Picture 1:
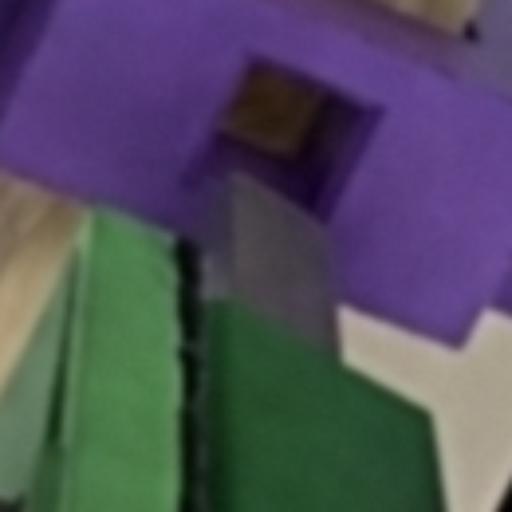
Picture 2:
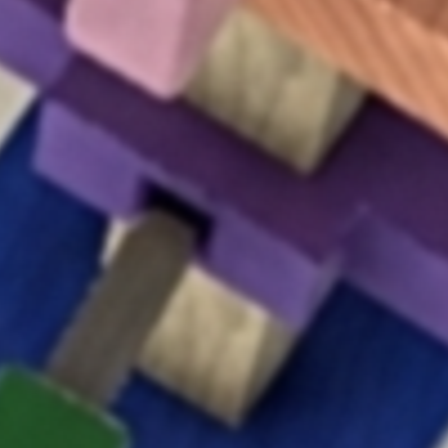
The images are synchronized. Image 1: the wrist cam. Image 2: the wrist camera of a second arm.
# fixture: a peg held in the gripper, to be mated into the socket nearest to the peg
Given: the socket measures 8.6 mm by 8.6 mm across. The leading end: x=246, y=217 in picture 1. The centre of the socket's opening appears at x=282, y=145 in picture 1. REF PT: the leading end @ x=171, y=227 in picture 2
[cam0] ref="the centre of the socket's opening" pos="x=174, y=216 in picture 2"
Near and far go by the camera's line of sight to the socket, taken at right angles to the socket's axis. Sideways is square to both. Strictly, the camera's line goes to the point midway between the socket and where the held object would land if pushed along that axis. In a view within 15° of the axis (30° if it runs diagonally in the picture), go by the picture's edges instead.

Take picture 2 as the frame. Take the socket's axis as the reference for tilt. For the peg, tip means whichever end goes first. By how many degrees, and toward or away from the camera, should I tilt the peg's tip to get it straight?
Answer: 3.7 degrees, toward the camera.

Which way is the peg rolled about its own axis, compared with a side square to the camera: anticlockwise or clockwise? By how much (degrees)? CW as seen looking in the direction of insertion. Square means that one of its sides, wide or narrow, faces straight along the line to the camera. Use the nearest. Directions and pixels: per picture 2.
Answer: Hard to tell from this view: somewhere between 16.0° clockwise and 13.0° anticlockwise. A closer look or another angle would help.

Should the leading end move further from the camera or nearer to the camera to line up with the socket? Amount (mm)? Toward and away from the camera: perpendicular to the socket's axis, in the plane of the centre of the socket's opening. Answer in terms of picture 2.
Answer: Further, 4.3 mm

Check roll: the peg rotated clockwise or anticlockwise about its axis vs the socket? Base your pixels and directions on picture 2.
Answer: Clockwise

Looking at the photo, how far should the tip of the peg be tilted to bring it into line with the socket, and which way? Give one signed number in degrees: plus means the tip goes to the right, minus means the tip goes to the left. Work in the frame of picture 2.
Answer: 3.6°

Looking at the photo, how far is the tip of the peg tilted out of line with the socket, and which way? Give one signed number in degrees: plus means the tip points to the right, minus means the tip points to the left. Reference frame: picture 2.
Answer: -3.6°
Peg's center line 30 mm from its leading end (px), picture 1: x=255, y=471
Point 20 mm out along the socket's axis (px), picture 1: x=321, y=289
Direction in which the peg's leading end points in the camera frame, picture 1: [-0.02, -0.22, 0.97]
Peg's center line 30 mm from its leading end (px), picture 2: x=51, y=432
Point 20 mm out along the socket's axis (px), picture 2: x=84, y=348
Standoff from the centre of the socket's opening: 3.4 mm
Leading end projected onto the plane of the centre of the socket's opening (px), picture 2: x=186, y=205
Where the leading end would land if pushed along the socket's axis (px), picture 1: x=240, y=194
